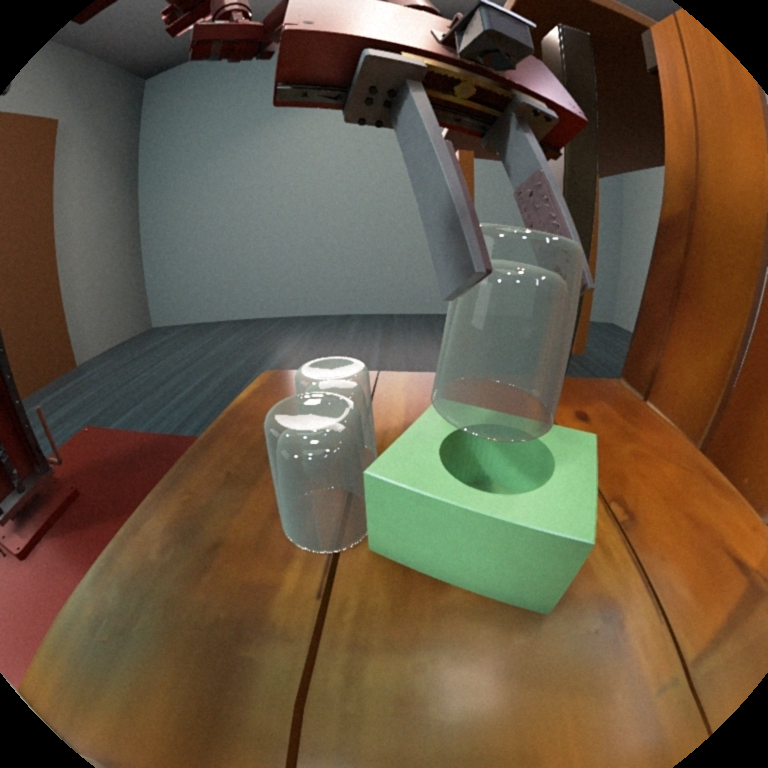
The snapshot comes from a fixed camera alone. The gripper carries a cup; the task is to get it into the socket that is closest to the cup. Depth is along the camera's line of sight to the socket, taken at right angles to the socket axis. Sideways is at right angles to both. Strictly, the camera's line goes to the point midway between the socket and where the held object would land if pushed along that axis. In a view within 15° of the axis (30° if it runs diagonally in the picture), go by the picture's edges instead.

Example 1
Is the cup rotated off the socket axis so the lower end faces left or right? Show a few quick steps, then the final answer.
Lower end at (492, 406)
50 mm back along its center line: (518, 277)
If it were straight, that would be at (506, 275)
The difference has a component of 12.4 px right
At about 2.89 px/mm, that's 12.4 / 2.89 = 4.3 mm
Its back end leans asin(4.3 / 50) = 5° that way, so its lower end points left
Final answer: left

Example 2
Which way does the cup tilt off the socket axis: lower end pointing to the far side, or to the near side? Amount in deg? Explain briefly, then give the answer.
If it were straight, the cup would be seen about 63° from end-on
It's seen about 62° from end-on
Its back end leans 63 - 62 = 1° to the near side, so its lower end points to the far side
Final answer: far side, 1°
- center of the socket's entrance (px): (498, 454)
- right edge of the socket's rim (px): (555, 463)
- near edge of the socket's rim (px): (491, 493)
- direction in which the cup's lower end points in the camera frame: [-0.06, 0.89, 0.45]
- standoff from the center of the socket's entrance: 23.2 mm
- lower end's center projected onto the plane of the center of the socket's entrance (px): (485, 454)
